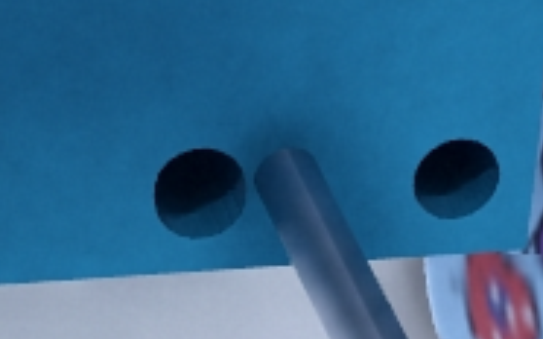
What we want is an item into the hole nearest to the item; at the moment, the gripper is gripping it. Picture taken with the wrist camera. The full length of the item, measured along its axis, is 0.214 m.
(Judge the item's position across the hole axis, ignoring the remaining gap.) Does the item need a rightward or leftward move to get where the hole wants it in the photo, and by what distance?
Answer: Leftward, 7.8 mm
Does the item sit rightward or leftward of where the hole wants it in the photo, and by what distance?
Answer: Rightward, 7.8 mm
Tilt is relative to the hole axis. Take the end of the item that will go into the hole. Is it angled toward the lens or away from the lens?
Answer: Toward the lens
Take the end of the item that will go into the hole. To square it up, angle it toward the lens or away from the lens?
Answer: Away from the lens
